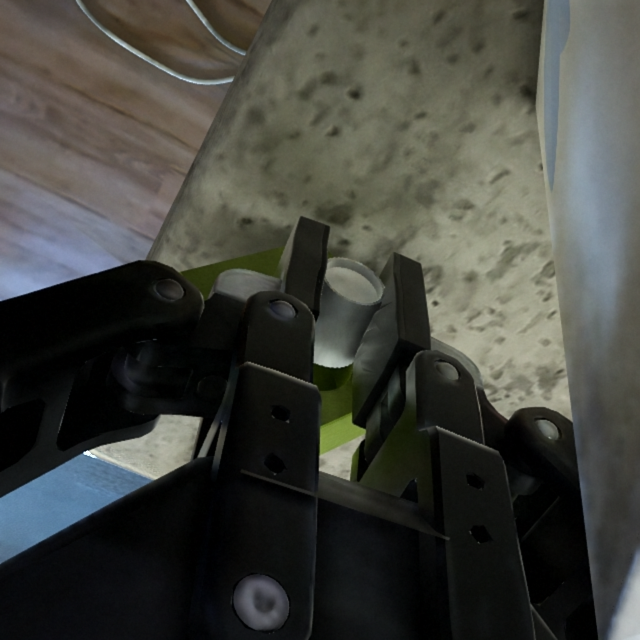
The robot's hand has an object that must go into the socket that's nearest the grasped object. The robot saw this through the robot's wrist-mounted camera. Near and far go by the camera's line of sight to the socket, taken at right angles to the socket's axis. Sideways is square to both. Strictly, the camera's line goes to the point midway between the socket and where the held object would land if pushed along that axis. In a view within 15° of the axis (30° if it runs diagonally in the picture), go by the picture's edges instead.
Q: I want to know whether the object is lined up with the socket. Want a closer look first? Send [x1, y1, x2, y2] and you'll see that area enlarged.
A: [210, 250, 430, 470]
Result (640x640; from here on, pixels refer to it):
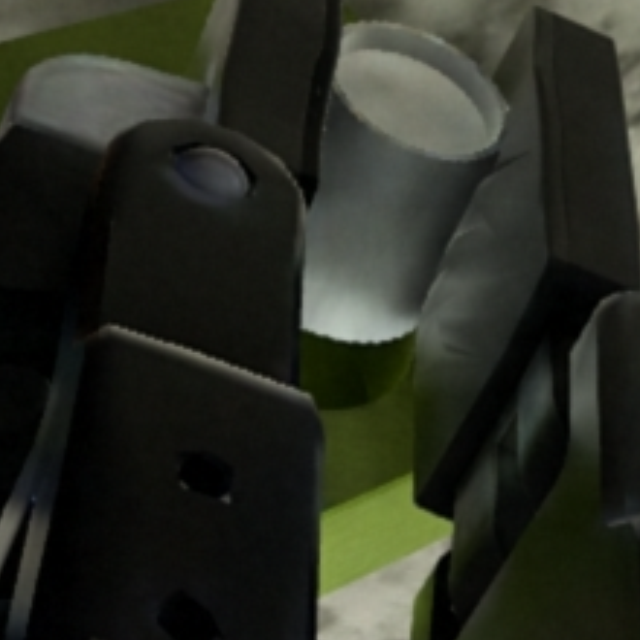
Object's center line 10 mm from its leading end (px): (373, 167)
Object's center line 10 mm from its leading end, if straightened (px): (370, 177)
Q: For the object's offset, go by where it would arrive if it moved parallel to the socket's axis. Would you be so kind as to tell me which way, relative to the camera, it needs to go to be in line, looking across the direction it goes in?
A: Away from the camera
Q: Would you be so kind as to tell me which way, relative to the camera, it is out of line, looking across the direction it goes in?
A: Toward the camera
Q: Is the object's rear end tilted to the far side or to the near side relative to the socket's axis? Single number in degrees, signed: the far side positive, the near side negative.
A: 7
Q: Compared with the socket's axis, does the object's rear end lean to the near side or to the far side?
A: Far side
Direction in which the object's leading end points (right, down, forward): [-0.37, 0.70, 0.62]
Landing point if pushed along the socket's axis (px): (284, 326)
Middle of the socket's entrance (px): (299, 306)
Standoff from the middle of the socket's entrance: 8.9 mm
